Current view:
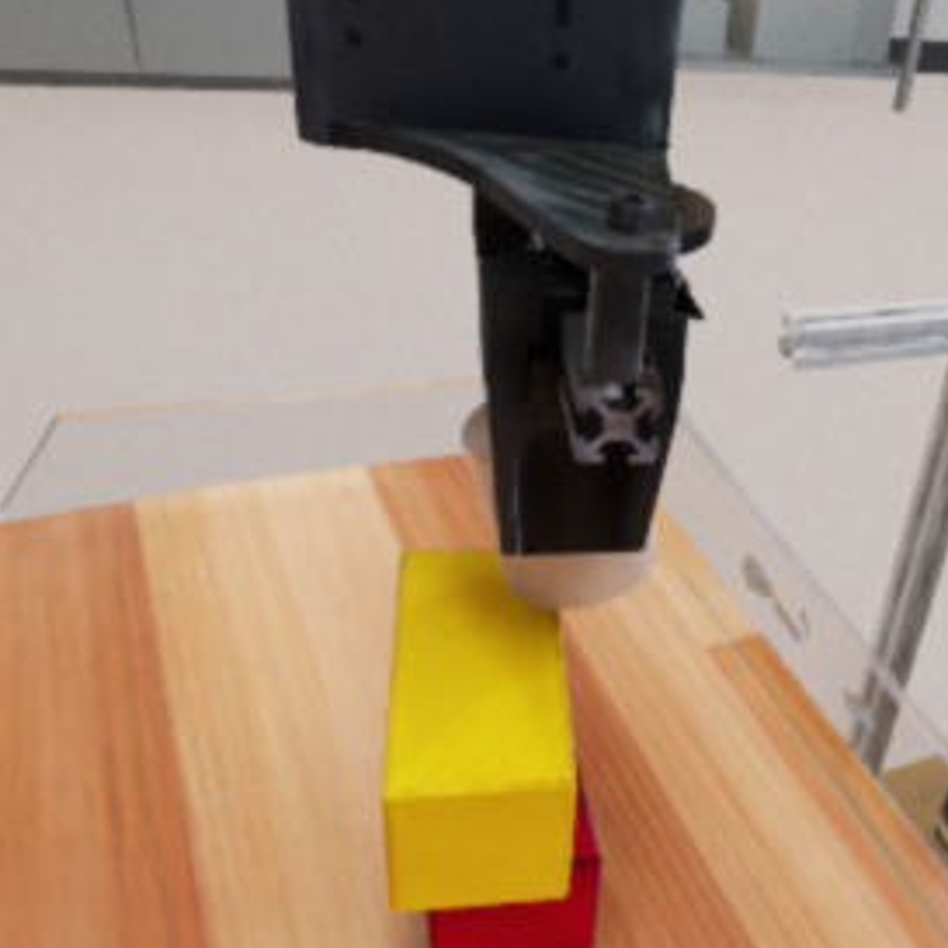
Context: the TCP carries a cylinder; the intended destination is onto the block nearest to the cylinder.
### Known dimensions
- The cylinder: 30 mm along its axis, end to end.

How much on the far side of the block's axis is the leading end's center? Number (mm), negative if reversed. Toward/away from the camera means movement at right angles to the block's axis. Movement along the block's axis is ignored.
21.3
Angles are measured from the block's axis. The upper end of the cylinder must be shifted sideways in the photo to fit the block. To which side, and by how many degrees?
Right, 13°
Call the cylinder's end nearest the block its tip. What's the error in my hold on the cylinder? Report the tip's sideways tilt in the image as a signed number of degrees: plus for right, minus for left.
13°
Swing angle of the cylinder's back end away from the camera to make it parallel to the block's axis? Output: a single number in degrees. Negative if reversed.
1
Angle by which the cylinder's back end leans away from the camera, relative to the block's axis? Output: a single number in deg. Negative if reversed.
-1
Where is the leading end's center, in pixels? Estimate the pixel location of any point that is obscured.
[581, 558]
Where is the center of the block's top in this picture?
[479, 651]
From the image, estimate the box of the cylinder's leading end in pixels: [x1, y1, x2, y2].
[503, 511, 658, 609]
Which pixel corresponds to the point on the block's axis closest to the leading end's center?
[479, 631]
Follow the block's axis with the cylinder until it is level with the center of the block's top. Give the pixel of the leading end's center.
[580, 576]
